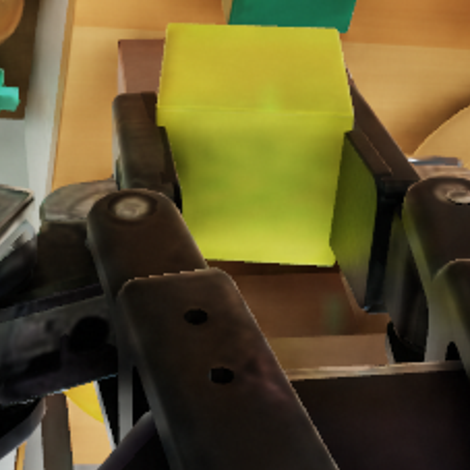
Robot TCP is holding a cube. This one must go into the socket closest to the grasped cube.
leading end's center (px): (243, 210)
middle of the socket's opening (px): (281, 269)
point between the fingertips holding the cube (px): (233, 135)
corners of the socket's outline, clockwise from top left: (178, 214), (350, 208), (400, 333), (200, 341)
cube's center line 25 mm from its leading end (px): (251, 88)
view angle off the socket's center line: 48 degrees
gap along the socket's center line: 1.32 cm
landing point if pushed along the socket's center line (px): (238, 265)
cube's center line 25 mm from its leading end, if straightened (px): (255, 91)

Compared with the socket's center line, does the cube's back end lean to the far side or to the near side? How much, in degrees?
far side, 2 degrees

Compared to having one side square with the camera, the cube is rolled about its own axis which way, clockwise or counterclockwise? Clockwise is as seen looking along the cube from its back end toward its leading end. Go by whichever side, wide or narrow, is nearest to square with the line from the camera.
counterclockwise

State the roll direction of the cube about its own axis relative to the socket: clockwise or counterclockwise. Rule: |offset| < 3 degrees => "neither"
clockwise

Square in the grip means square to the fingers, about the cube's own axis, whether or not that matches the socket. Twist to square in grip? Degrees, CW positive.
-9°

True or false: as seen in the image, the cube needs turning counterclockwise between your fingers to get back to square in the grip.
True
